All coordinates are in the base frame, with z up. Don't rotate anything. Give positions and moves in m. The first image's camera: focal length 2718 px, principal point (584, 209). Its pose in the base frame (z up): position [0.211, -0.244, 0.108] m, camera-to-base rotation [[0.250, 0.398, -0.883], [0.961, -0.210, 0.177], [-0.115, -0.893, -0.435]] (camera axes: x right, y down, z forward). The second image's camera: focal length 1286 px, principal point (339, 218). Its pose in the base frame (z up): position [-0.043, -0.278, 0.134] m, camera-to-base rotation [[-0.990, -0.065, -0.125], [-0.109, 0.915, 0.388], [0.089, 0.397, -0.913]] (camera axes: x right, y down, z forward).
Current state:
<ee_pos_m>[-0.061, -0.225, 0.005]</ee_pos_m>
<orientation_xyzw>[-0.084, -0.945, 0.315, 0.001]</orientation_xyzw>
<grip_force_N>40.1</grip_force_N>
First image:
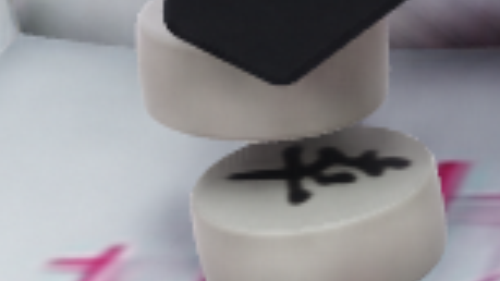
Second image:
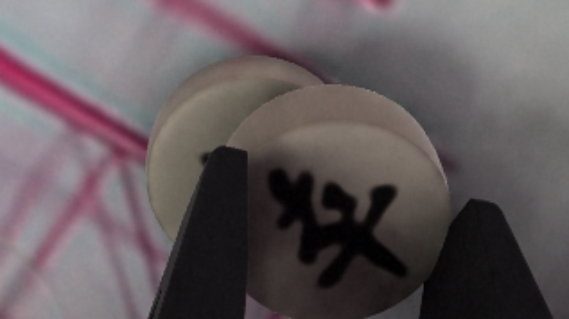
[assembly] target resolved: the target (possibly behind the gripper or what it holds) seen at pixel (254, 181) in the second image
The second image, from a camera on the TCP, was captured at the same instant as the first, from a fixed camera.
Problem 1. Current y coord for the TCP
-0.225 m
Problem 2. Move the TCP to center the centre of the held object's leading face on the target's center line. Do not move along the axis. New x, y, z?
[-0.053, -0.222, 0.005]
